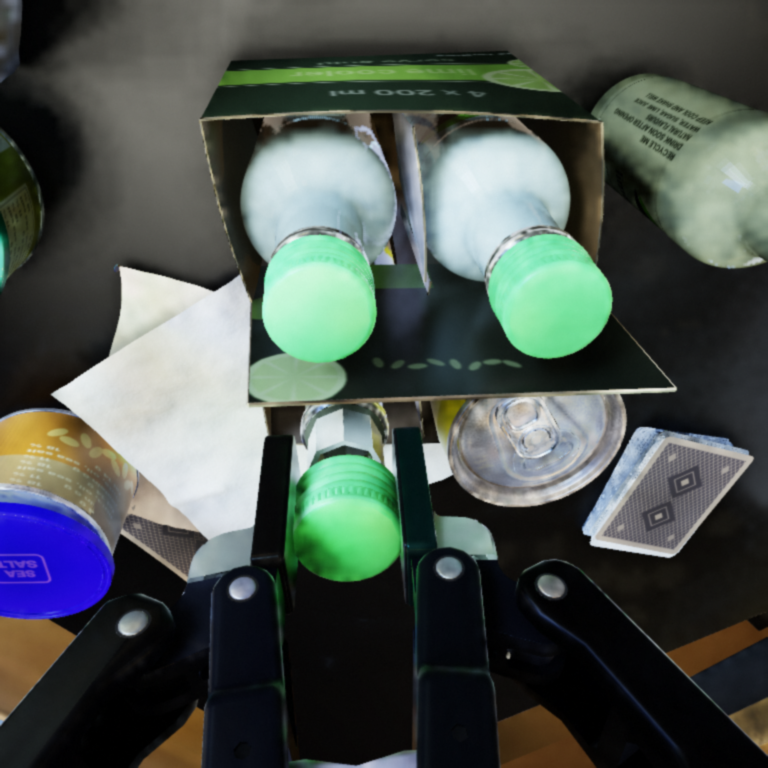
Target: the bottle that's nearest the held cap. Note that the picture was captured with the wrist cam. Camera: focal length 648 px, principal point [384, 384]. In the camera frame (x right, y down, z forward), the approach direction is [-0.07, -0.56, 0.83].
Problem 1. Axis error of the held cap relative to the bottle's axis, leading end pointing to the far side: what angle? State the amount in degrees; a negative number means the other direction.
5

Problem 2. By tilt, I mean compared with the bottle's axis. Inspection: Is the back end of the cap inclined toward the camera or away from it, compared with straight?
The back end is inclined 5° toward the camera.

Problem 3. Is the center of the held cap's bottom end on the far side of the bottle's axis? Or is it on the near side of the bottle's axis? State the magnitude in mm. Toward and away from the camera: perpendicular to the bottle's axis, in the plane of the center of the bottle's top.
4.1 mm to the near side

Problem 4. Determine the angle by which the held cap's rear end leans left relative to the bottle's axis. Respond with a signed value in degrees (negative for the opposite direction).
1

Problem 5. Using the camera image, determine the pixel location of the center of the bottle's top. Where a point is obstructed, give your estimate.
[346, 470]

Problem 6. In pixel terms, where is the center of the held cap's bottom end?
[347, 494]

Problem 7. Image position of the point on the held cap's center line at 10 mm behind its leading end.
[348, 521]

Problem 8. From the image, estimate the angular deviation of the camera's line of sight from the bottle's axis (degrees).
42

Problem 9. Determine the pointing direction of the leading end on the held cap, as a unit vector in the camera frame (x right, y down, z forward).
[-0.06, -0.48, 0.88]

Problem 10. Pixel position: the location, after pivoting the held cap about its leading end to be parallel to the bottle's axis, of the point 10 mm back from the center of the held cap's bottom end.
[348, 524]

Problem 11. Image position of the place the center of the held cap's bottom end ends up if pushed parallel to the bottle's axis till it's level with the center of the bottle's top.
[346, 458]
